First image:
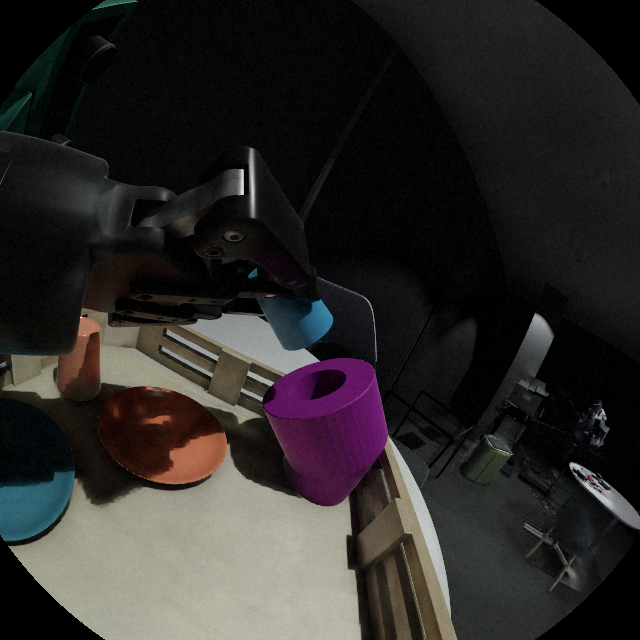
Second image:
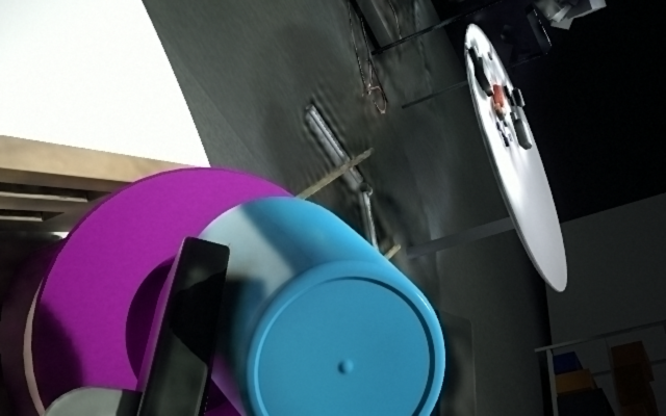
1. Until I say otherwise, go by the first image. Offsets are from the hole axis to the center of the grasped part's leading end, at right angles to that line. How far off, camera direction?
4.0 mm too far from the camera.
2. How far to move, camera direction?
4.0 mm toward the camera.
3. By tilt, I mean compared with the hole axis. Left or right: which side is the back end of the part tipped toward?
Left
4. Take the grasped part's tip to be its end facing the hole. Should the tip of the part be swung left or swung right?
It should be swung left.
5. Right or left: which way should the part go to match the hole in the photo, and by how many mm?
Left, 4.6 mm
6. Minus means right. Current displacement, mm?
-4.6 mm
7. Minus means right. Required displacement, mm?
4.6 mm
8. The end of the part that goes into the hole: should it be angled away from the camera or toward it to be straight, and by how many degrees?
Toward the camera, 13°
